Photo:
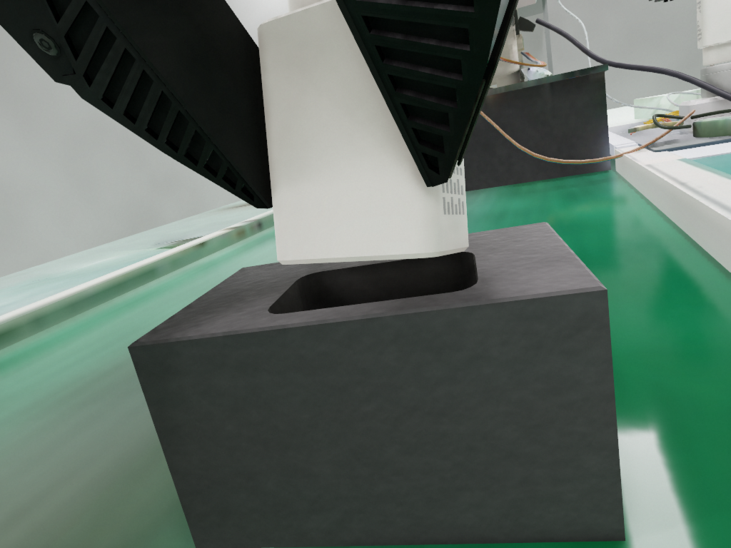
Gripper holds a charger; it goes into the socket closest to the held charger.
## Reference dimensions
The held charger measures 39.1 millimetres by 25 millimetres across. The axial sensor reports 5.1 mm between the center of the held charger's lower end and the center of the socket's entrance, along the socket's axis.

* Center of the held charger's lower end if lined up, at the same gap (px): [372, 258]
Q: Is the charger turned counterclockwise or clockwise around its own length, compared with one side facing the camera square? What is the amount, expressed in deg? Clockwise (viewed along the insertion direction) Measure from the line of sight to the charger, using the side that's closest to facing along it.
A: Clockwise, 27°
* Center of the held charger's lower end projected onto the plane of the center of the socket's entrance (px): [377, 279]
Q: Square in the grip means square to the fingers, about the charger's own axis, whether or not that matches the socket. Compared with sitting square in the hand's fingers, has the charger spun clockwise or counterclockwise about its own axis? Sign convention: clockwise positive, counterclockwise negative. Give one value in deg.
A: -6
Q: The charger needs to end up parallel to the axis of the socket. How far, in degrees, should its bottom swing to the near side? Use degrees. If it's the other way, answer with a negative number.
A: -11
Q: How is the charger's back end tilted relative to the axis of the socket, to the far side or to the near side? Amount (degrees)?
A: Far side, 11°
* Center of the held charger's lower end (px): [373, 258]
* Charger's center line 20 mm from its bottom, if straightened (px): [355, 169]
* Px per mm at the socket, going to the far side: 1.2
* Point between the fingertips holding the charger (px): [364, 156]
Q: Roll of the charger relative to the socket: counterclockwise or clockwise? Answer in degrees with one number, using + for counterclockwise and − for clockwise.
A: -17
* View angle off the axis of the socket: 74°
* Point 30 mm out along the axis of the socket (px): [350, 146]
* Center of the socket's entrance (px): [376, 280]
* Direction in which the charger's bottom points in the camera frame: [0.07, 0.99, 0.07]
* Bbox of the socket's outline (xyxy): [260, 249, 479, 316]
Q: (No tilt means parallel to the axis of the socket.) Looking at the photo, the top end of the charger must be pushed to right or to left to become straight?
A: left
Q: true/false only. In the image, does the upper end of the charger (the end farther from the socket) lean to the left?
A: false
